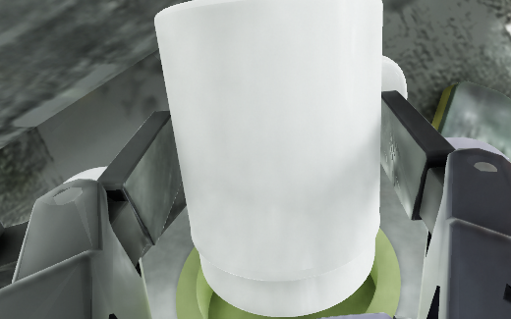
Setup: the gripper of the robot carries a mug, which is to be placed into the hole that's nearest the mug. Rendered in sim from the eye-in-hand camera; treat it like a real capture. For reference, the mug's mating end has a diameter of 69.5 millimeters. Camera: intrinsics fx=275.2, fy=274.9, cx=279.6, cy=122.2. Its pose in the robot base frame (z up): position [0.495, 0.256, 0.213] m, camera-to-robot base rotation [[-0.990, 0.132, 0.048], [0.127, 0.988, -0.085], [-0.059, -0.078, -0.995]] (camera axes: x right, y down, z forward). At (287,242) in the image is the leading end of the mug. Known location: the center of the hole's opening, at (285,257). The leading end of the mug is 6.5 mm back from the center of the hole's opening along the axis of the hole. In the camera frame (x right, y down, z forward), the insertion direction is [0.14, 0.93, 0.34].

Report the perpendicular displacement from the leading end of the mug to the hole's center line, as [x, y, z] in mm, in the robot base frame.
[1.7, 0.4, 0.8]

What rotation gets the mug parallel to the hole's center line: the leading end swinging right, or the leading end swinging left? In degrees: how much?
Right, 4 deg

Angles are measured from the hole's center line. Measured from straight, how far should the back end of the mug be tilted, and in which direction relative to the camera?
5°, toward the camera

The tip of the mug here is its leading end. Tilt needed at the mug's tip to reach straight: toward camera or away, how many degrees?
Away, 5°

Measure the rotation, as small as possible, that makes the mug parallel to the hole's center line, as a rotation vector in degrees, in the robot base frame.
[-6, 2, 3]

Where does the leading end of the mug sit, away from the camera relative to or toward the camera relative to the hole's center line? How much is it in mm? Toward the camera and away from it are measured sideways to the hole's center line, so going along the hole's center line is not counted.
Away, 1 mm

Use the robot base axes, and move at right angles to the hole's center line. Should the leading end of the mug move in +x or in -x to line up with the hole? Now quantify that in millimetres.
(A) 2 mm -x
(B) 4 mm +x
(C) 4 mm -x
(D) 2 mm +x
D

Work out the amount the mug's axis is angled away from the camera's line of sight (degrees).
52 deg

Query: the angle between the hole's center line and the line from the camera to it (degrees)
44 deg

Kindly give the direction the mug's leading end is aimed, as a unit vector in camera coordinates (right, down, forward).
[0.07, 0.97, 0.25]

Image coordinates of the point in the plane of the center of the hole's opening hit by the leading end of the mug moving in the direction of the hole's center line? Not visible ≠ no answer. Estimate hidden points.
(289,255)
